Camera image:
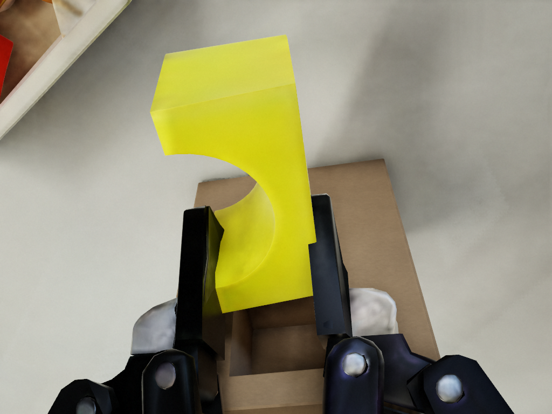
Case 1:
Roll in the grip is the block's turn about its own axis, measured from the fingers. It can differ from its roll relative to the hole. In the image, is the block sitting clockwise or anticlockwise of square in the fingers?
anticlockwise
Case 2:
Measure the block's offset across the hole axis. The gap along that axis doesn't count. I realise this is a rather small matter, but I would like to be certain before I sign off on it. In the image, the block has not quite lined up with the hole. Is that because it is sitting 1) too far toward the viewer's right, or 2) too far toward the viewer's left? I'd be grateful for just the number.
1
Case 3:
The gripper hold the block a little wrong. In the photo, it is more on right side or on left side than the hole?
Right side
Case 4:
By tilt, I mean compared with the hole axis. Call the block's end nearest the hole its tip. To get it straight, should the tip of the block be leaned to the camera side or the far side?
Lean it 5° to the far side.
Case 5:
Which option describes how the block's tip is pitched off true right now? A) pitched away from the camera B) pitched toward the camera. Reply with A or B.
B
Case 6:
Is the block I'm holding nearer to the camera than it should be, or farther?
It's farther than it should be.
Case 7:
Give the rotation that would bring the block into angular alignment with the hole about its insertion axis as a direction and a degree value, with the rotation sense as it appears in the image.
clockwise 6 deg
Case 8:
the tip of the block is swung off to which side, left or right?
left
